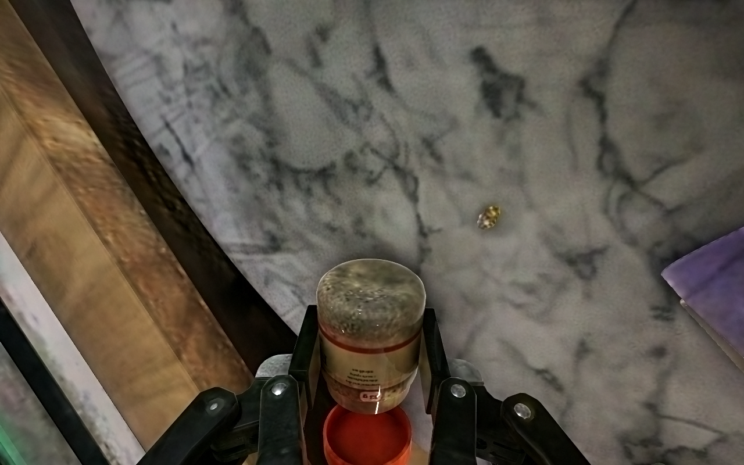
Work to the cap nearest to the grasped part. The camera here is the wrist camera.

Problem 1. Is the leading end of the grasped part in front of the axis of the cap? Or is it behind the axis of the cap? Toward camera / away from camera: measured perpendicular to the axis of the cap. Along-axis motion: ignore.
Behind

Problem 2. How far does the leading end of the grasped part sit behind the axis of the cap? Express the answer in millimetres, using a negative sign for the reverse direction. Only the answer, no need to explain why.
2

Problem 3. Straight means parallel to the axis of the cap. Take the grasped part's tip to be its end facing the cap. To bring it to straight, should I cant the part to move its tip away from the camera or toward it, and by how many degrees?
Tip toward the camera, 7°

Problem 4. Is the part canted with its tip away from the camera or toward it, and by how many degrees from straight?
Tip away from the camera, 7°
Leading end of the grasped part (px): x=368, y=376
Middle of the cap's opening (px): x=367, y=426
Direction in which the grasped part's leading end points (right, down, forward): [-0.03, 0.92, 0.39]
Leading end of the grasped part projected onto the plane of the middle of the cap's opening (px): x=368, y=422
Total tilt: 7 degrees
